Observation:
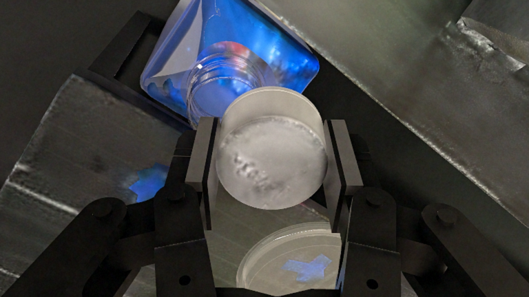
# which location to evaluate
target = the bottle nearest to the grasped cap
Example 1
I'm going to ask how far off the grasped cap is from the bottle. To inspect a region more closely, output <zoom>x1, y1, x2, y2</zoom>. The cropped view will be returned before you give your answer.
<zoom>120, 0, 400, 280</zoom>
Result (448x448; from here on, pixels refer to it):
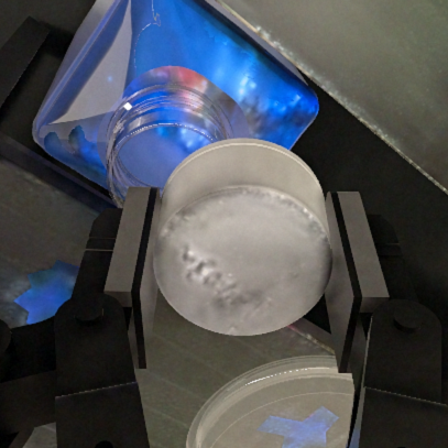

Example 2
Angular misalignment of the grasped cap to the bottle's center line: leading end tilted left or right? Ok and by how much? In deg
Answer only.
6.3° right

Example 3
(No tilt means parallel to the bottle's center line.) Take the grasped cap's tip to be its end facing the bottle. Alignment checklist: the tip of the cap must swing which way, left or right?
left

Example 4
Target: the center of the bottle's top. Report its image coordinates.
[170, 180]

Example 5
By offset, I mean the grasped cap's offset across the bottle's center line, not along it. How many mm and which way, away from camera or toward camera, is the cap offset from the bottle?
3.4 mm away from the camera.

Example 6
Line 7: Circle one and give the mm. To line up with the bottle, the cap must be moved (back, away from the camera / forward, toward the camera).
Forward, toward the camera, 3.4 mm

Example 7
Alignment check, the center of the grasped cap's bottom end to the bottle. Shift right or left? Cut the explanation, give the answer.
Left

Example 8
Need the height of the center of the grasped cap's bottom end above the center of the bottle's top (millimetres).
17.7

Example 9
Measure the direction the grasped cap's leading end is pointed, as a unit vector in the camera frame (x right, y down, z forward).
[0.01, -0.52, 0.86]

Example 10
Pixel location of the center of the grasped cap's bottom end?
[242, 215]

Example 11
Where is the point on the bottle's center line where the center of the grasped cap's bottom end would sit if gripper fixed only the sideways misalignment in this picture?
[171, 212]

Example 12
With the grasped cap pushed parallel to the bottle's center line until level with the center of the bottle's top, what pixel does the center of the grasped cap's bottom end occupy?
[234, 183]

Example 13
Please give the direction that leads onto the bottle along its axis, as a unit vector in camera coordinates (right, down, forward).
[-0.10, -0.51, 0.86]

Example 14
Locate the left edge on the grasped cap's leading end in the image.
[160, 221]
